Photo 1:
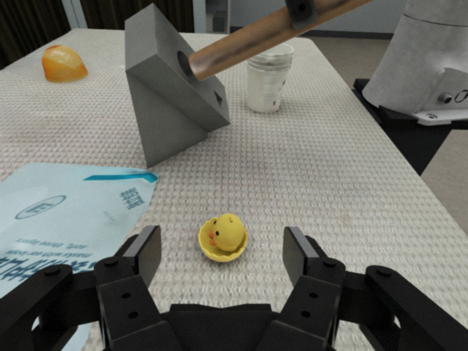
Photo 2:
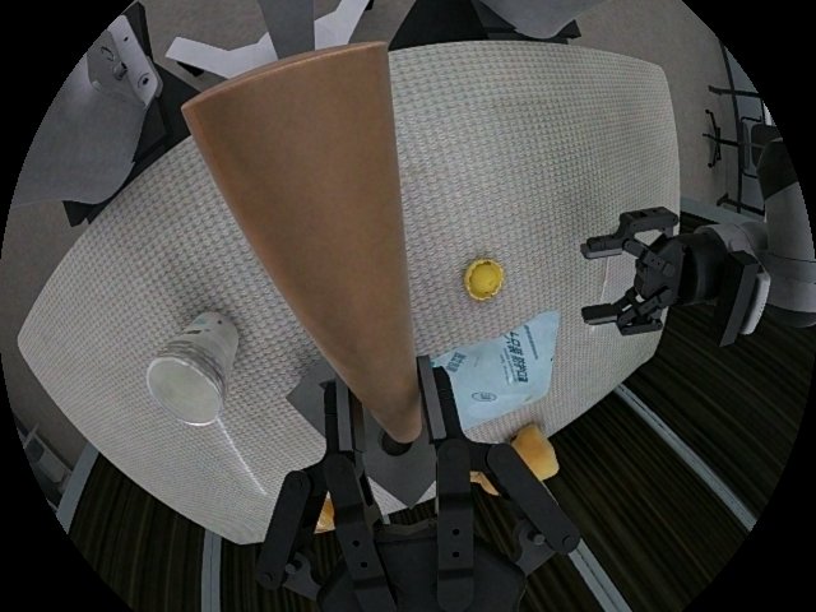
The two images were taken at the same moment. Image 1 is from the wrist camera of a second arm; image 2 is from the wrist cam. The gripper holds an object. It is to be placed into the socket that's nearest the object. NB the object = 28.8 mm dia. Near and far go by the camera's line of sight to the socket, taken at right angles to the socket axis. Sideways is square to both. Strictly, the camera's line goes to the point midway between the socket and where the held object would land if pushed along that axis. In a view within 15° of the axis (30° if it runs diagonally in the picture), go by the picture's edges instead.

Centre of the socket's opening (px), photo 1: (185, 64)
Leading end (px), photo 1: (195, 68)
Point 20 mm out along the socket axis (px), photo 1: (200, 57)
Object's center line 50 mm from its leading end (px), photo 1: (235, 48)
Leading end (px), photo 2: (404, 426)
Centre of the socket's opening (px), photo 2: (395, 439)
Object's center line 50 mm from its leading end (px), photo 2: (399, 415)
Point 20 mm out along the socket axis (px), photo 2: (392, 436)
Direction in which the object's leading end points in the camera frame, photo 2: [0.06, 0.55, 0.83]
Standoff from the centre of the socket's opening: 12 mm
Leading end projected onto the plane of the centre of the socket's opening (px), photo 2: (405, 428)
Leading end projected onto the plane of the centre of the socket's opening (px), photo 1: (185, 73)
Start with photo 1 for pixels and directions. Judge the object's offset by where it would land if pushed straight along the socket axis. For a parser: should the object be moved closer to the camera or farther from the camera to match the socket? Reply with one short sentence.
It should be moved farther from the camera.
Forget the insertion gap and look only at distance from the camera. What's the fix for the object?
Move it away from the camera.
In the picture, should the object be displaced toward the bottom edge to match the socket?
No
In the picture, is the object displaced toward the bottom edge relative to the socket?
Yes
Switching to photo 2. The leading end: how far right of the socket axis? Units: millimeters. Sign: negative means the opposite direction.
9
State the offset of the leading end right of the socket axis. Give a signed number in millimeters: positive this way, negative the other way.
9
